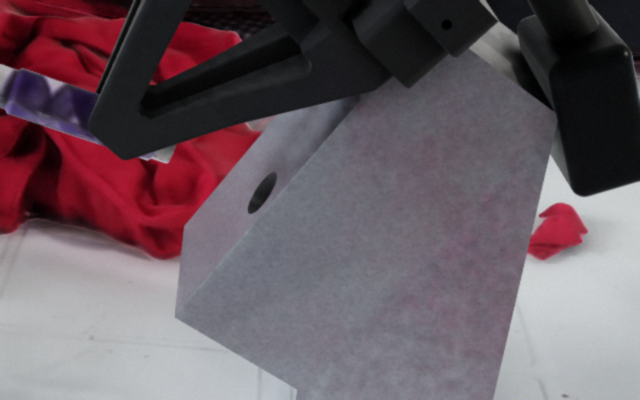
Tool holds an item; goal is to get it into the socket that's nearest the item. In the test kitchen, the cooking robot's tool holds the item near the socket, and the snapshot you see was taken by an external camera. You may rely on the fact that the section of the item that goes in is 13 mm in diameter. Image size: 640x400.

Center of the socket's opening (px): [262, 192]
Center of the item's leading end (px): [173, 144]
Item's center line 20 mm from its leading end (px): [104, 121]
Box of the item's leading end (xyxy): [166, 125, 180, 163]
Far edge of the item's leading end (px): [171, 142]
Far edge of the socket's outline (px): [256, 189]
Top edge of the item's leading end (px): [180, 125]
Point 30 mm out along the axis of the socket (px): [175, 136]
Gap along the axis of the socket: 29.3 mm
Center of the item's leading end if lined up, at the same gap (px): [177, 138]
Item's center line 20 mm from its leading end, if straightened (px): [113, 105]
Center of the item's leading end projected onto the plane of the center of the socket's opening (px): [258, 199]
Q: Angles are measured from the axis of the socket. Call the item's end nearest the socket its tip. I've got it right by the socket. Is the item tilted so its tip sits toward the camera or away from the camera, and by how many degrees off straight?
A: Tip toward the camera, 4°
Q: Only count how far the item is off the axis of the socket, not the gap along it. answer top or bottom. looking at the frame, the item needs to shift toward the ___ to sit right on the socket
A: top
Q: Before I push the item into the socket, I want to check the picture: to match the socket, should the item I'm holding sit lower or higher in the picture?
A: higher
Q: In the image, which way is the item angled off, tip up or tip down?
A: Tip up
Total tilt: 15 deg
